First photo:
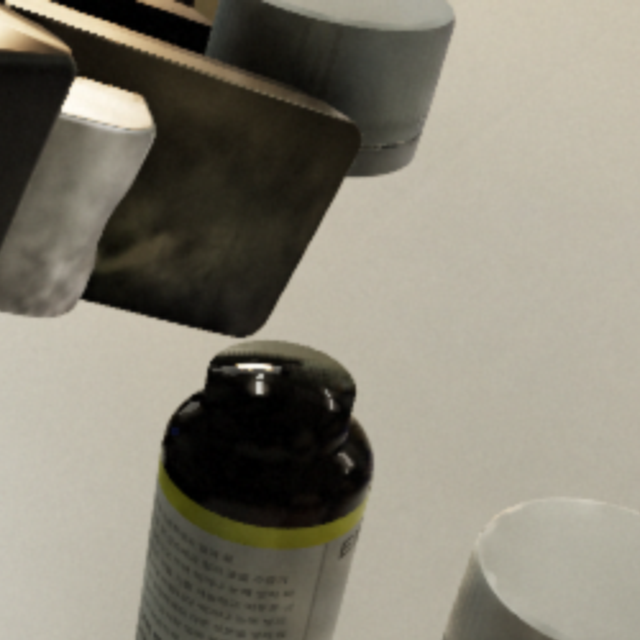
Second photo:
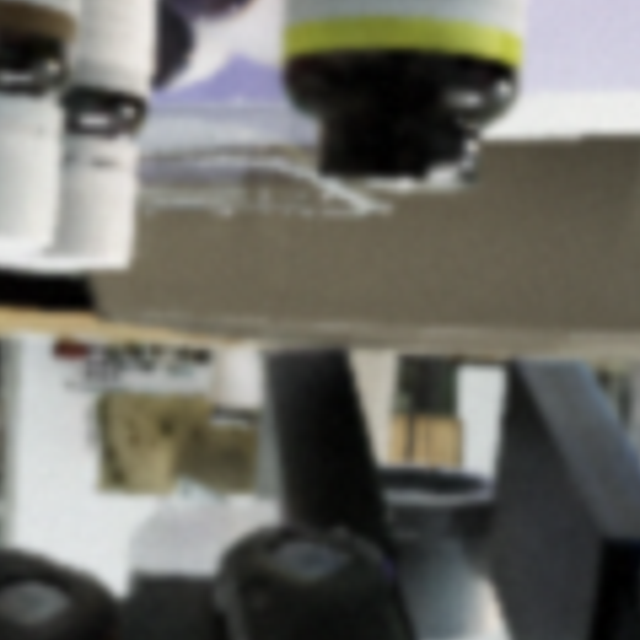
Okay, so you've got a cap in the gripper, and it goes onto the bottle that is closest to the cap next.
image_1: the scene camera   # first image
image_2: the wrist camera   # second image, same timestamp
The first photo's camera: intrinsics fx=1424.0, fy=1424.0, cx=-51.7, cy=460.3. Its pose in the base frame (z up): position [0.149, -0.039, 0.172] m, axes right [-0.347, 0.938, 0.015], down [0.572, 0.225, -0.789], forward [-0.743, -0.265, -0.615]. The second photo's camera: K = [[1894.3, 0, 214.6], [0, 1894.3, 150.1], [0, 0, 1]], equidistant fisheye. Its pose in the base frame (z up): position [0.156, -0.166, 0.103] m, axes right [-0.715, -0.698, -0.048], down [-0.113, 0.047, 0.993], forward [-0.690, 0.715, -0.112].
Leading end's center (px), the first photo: [302, 131]
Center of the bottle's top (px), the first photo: [281, 380]
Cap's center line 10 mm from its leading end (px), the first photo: [330, 29]
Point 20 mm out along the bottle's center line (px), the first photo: [312, 215]
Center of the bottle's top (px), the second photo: [397, 181]
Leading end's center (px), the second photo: [402, 480]
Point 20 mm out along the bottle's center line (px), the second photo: [389, 388]
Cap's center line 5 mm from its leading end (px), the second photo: [399, 531]
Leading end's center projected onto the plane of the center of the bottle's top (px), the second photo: [415, 180]
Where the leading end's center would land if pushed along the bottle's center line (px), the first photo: [257, 377]

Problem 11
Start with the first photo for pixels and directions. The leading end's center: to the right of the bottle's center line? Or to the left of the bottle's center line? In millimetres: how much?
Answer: Left, 2.5 mm

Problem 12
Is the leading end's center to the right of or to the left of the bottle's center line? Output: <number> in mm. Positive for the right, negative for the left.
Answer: -2.5

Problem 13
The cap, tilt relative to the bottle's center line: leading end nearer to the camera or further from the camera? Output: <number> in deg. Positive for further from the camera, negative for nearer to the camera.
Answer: -4.1

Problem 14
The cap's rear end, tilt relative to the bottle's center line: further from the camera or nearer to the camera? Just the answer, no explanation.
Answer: Further

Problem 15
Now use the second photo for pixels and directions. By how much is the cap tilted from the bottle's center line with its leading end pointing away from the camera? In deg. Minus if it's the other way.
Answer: -6.4

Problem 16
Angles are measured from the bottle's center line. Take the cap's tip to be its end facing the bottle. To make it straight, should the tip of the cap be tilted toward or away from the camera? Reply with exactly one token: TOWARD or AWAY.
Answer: AWAY

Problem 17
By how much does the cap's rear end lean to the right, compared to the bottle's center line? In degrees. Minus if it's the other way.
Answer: -0.7
